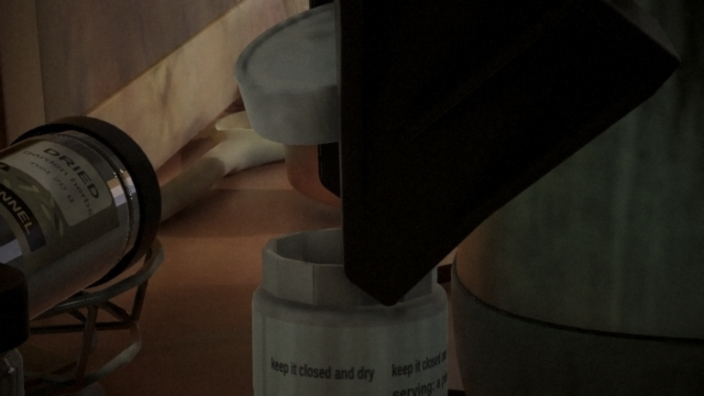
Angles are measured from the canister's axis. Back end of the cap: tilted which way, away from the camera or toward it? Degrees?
Toward the camera, 15°
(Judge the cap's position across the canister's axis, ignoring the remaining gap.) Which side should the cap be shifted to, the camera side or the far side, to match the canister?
The far side, 9.3 mm.
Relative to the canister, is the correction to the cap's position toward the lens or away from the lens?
Away from the lens
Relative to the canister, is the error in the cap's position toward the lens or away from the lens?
Toward the lens
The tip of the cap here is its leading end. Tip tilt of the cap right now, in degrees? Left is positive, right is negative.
-15°
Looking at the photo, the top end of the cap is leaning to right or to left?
left
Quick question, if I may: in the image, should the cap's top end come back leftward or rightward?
It should come back 15° rightward.
